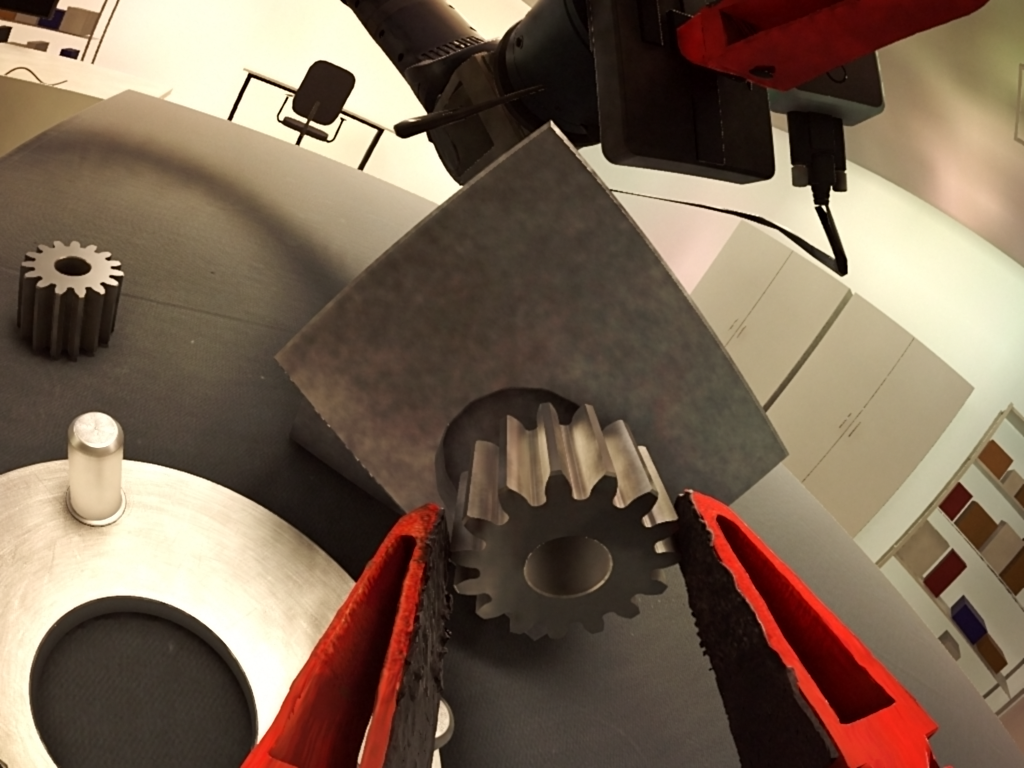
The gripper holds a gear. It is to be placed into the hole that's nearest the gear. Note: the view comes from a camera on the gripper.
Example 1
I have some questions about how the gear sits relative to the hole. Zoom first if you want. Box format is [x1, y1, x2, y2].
[300, 200, 690, 590]
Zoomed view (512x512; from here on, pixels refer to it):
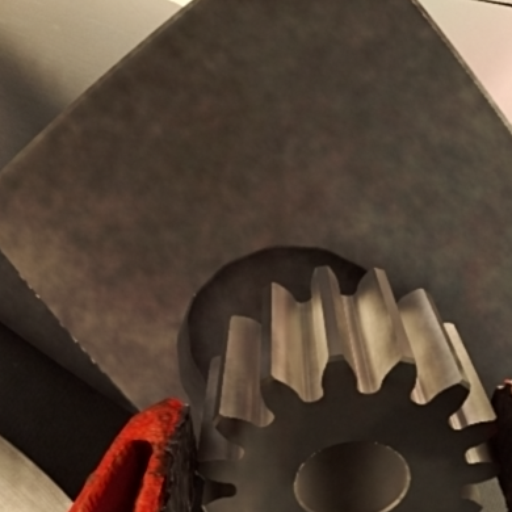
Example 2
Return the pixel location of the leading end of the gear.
(337, 378)
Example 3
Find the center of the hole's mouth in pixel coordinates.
(291, 357)
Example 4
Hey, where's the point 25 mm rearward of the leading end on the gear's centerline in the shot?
(352, 482)
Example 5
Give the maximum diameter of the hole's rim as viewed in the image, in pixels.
228 px
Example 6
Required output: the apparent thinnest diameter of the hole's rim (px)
211 px
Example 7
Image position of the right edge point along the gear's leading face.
(461, 360)
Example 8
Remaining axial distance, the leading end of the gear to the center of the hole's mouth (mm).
13.2 mm
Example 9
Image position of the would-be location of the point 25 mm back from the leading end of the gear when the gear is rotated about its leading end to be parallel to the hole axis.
(353, 450)
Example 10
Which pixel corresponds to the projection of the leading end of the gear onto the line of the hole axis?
(292, 385)
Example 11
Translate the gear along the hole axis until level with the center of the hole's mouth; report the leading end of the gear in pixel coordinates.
(331, 351)
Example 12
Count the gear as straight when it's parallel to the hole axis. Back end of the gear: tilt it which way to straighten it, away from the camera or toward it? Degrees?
Toward the camera, 13°
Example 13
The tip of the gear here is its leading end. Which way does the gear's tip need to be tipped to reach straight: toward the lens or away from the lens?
Away from the lens, by 13°.
